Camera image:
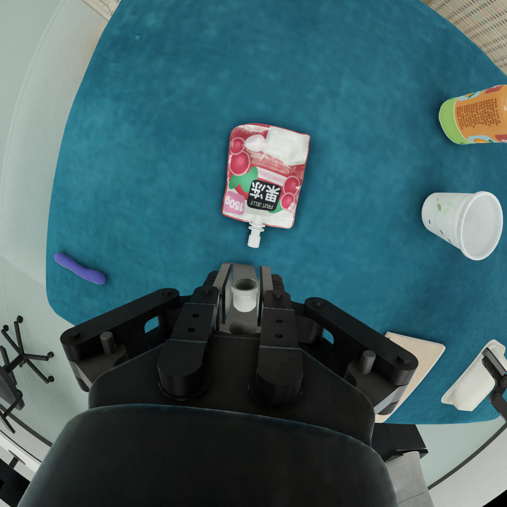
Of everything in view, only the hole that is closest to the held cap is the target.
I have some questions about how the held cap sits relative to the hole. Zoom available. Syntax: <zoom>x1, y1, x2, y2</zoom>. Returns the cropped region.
<zoom>170, 250, 290, 370</zoom>
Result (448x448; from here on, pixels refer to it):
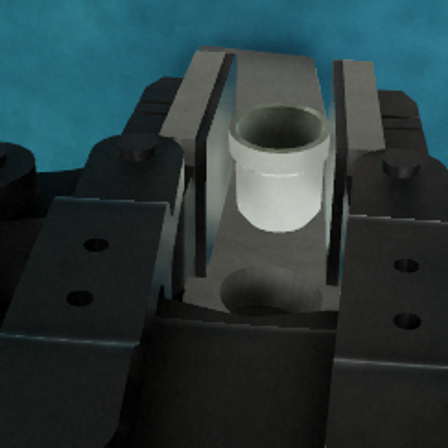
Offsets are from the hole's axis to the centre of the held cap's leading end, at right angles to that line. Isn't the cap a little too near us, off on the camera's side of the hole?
Yes
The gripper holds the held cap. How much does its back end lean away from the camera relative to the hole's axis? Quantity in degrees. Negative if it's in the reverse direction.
-4
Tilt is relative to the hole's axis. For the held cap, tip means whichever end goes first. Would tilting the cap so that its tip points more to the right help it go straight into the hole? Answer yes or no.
no
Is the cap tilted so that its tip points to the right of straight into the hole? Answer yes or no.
yes
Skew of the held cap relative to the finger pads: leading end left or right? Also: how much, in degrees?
1 degree right
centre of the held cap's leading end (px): (278,211)
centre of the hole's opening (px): (271,295)
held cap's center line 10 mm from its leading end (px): (279,162)
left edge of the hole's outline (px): (218,287)
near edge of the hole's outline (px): (267,327)
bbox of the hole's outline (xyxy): [219, 265, 323, 328]
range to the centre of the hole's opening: 18.7 cm
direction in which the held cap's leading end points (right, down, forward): [-0.03, 0.92, 0.38]
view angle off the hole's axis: 55 degrees
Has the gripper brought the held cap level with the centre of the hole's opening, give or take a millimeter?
no
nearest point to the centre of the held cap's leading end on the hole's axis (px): (289,181)
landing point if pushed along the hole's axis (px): (261,329)
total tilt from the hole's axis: 8 degrees
